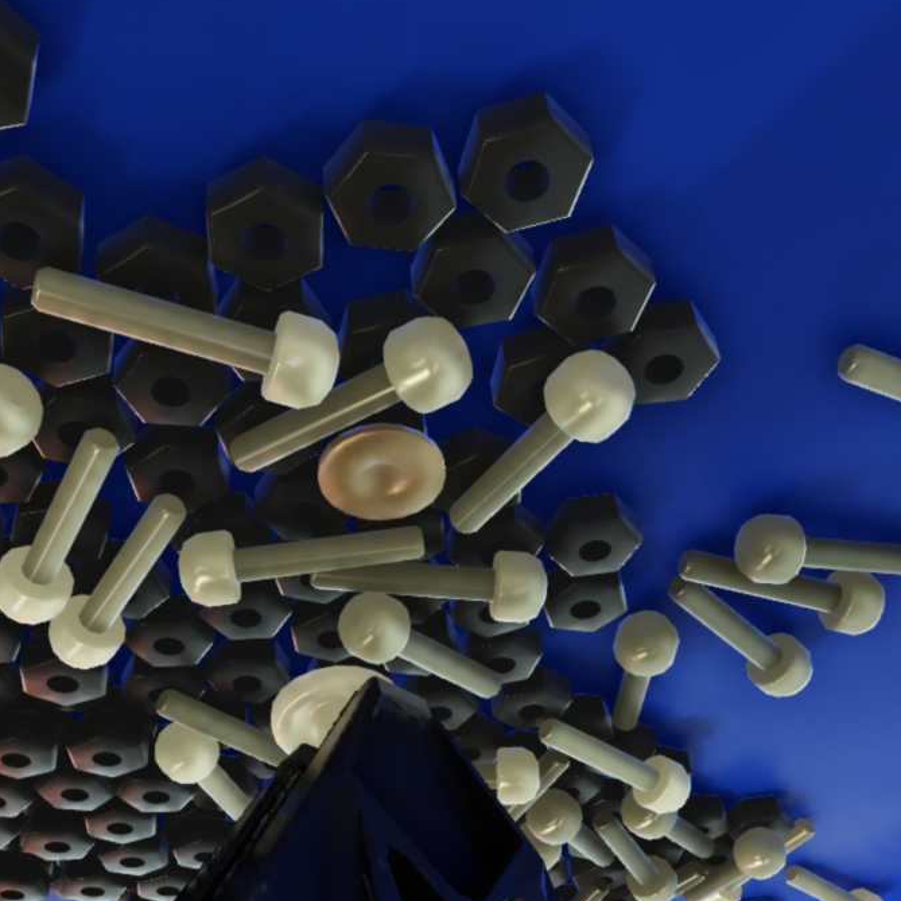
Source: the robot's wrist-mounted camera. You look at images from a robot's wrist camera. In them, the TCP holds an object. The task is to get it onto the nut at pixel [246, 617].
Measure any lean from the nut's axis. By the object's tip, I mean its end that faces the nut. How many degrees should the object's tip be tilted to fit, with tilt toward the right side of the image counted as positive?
4°

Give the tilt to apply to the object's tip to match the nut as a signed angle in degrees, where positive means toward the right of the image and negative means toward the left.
+4°

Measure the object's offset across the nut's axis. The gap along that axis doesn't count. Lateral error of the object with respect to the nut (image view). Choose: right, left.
Right

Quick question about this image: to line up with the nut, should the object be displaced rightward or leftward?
It should be displaced leftward.

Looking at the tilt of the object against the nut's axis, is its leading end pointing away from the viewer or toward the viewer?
away

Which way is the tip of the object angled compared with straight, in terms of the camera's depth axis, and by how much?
Away from the camera, 8°

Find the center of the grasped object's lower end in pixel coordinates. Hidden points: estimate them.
(337, 710)

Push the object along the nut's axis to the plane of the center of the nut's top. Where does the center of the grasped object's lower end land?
(335, 616)
